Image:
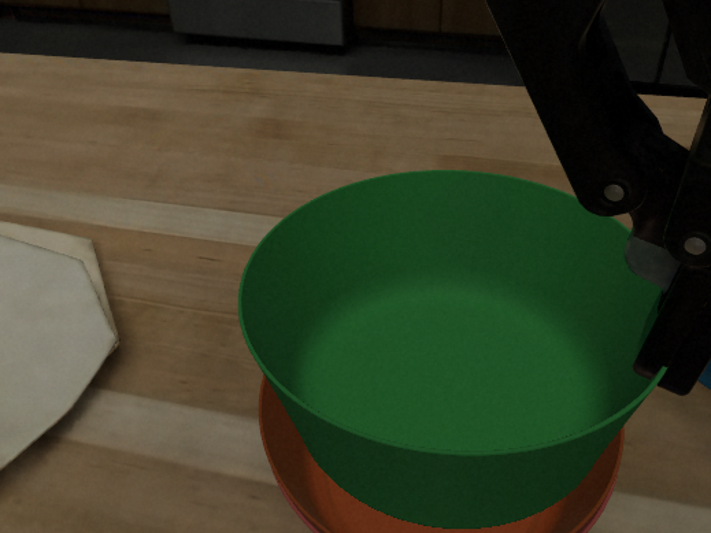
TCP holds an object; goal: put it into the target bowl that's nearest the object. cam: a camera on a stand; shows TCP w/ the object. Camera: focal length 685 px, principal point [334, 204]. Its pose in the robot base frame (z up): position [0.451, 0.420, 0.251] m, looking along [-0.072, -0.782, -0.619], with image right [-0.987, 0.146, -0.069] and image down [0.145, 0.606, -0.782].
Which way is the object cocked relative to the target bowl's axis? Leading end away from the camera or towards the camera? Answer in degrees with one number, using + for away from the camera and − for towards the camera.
-5.6
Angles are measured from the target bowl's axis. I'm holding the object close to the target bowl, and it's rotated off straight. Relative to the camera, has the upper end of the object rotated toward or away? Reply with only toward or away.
away
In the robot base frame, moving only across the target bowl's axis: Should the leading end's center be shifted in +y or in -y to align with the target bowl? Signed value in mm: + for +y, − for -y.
-8
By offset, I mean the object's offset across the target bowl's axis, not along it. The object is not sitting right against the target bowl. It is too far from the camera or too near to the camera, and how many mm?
Too near to the camera, by 7 mm.
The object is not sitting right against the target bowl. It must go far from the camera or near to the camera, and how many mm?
Far from the camera, by 7 mm.
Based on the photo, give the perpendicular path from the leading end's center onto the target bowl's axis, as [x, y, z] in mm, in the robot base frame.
[1.1, -7.5, 0.0]
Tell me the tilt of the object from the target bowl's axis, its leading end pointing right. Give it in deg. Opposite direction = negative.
1.0
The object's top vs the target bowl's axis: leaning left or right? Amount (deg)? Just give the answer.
left, 1.0°
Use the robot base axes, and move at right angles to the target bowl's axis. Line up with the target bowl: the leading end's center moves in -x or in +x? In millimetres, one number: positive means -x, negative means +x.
-1
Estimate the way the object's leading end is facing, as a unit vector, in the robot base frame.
[0.01, 0.10, -1.00]
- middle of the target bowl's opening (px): [435, 390]
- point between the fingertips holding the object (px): [662, 359]
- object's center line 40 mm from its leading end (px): [447, 296]
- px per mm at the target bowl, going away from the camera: 2.5
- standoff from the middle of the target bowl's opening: 9 mm
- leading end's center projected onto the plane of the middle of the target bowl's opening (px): [444, 408]
